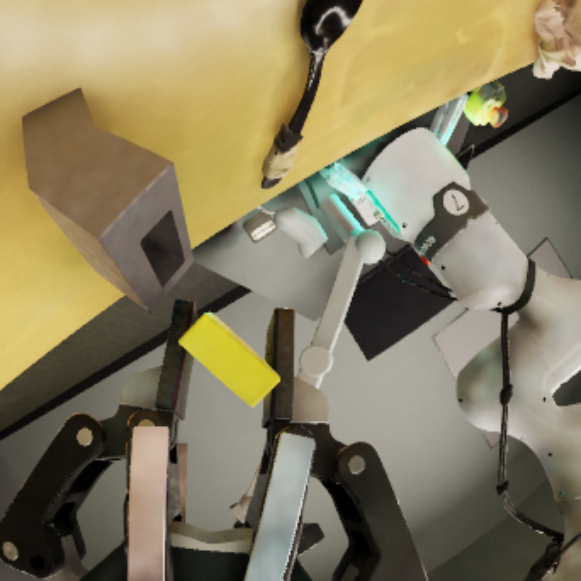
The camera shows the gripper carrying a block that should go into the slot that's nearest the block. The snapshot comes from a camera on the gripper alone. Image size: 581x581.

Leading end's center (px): (196, 323)
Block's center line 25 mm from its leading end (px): (253, 376)
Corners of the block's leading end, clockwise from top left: (203, 308), (212, 311), (191, 334), (174, 340)
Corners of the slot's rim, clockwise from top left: (171, 207), (185, 260), (162, 288), (139, 242)
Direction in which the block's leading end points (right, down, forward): [-0.73, -0.68, 0.05]
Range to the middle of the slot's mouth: 10.9 cm
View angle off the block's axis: 85°
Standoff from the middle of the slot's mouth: 21.1 mm
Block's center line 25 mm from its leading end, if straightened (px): (261, 368)
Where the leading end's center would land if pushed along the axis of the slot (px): (147, 288)
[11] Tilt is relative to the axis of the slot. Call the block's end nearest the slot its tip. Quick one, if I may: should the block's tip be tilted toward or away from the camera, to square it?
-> Away
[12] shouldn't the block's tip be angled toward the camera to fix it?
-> no
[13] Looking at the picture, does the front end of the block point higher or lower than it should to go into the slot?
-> higher
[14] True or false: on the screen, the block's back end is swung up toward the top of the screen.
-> False
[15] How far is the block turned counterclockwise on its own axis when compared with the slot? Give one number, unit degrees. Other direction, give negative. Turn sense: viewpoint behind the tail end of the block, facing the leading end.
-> 14
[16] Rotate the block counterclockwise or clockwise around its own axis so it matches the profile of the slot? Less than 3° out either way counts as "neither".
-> Clockwise
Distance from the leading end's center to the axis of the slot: 14.0 mm
